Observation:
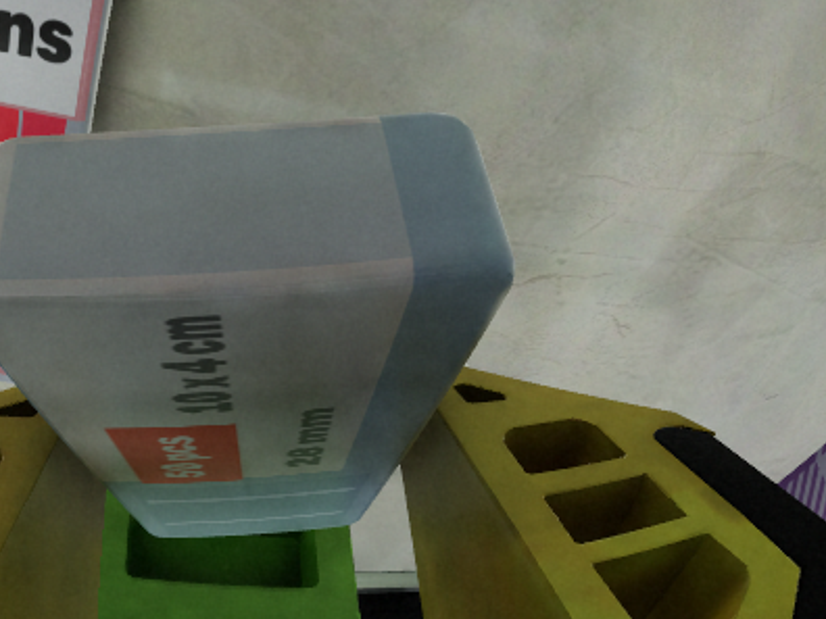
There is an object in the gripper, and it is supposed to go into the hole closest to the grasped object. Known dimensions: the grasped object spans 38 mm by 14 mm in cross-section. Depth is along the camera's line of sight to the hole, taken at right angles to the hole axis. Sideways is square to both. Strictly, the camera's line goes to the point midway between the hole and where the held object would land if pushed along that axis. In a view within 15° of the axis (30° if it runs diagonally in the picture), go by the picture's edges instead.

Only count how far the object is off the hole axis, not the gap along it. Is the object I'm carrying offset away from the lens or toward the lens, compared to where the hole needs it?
It's offset away from the lens.
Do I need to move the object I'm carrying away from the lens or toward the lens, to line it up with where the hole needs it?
I need to move it toward the lens.
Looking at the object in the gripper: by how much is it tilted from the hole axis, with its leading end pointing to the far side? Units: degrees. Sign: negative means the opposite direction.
19
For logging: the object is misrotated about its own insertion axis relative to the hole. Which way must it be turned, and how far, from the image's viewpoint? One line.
clockwise 4 degrees
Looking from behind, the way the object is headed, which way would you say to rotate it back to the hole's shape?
Clockwise.
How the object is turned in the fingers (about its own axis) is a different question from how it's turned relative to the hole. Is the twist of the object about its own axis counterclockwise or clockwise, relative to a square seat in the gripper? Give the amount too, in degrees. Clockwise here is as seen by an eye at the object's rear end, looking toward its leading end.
Counterclockwise, 2°
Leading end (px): [253, 499]
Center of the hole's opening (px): [224, 549]
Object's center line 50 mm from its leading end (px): [247, 424]
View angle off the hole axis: 23°
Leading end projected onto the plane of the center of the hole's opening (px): [224, 544]
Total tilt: 20°
